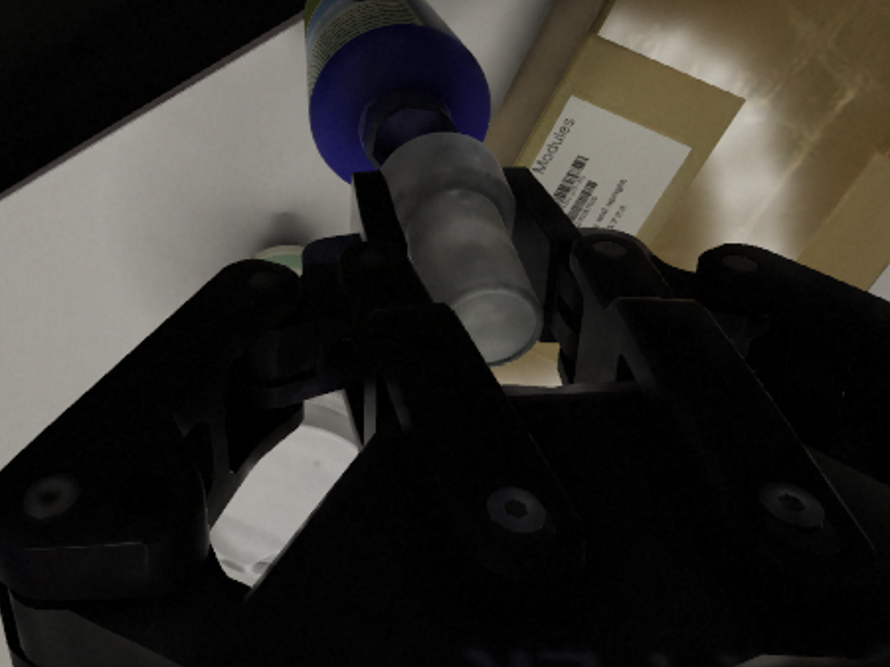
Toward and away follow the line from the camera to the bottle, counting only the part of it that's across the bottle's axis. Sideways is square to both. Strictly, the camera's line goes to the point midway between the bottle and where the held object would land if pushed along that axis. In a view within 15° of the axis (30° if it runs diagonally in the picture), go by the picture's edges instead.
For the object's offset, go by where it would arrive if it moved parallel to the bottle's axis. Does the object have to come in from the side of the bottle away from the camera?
Yes

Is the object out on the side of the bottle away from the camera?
Yes

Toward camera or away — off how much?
2.6 mm away from the camera.

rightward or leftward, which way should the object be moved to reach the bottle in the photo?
leftward

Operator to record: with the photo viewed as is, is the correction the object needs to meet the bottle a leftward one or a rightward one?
Leftward

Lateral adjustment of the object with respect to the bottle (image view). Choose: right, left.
Left

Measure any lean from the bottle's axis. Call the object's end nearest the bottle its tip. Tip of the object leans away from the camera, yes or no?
No
